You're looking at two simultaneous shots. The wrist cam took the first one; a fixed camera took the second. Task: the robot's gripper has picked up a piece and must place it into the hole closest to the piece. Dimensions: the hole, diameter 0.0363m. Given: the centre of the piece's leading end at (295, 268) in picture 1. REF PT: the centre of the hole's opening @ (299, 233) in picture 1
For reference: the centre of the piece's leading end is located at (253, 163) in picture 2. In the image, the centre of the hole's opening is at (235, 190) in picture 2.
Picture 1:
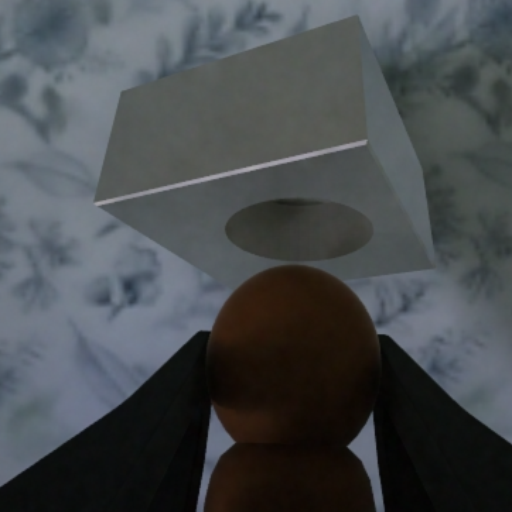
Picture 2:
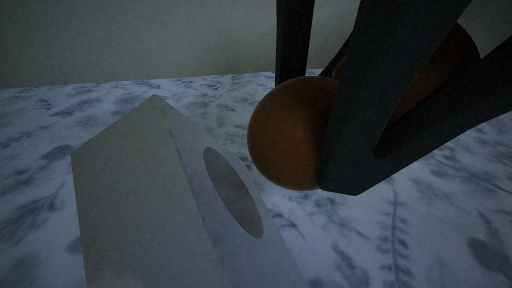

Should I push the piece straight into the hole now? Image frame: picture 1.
No. Swing the piece's tail end 3.2 degrees toward the camera, pivoting on its leading end. Shift the piece 0.8 mm right and 6.3 mm away from the camera. Then push it straight in.
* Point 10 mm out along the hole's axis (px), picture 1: (298, 272)
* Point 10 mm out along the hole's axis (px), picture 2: (258, 175)
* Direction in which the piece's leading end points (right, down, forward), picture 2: [-0.86, 0.50, 0.08]
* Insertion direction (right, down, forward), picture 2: [-0.83, 0.54, 0.11]
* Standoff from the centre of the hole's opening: 11.4 mm
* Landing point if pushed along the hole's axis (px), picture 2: (225, 182)
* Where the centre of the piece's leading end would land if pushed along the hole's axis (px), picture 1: (295, 222)
